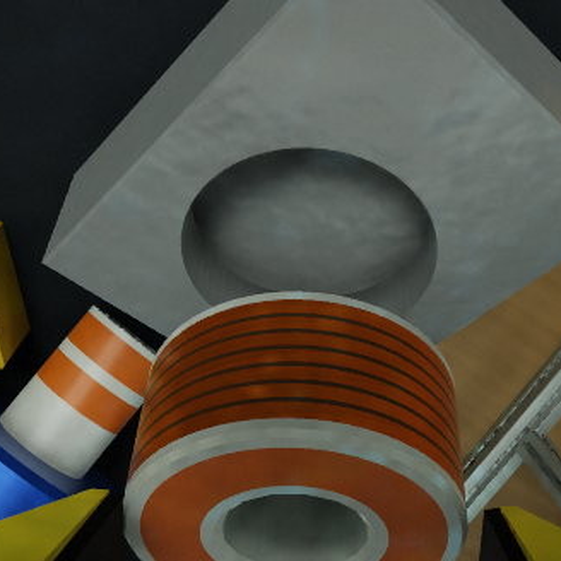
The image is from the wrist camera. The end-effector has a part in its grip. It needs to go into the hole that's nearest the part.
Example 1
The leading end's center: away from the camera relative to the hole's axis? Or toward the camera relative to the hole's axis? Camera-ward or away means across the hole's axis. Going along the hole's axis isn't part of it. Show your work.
Leading end at [302, 398], hole at [309, 255]
Gap along the axis ≈ 44.1 mm
Pushed straight in, it lands at [313, 209]
Its miss has a component of 47.1 px toward the camera
Scale that way ≈ 4.25 px/mm
Offset = 47.1 / 4.25 = 11.1 mm
=> toward

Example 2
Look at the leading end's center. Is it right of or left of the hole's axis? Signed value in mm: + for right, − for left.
0.3
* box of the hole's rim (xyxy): [181, 147, 437, 344]
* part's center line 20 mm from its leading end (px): [295, 516]
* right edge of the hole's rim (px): [436, 264]
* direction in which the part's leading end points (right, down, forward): [0.02, -0.73, 0.69]
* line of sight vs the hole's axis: 41°
